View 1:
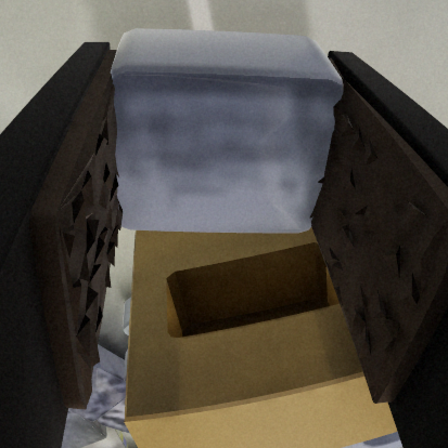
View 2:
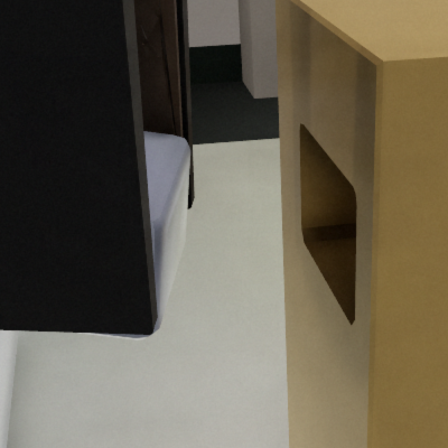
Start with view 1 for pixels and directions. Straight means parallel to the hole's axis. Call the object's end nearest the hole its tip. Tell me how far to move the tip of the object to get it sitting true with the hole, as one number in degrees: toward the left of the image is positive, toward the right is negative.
-13.3°
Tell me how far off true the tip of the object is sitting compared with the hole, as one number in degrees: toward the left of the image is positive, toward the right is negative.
13.3°
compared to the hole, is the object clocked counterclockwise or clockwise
clockwise
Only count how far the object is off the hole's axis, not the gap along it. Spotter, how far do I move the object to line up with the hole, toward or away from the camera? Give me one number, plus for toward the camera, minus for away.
-1.6 mm
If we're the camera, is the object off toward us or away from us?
toward us
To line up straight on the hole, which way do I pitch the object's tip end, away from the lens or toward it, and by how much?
Toward the lens, 8.2°
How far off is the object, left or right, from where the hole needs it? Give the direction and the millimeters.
4.2 mm left
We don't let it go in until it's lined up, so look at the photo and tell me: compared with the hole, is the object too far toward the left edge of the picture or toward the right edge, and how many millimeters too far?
Toward the left edge, 4.2 mm
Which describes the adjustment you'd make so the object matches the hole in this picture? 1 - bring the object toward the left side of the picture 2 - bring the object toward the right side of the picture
2
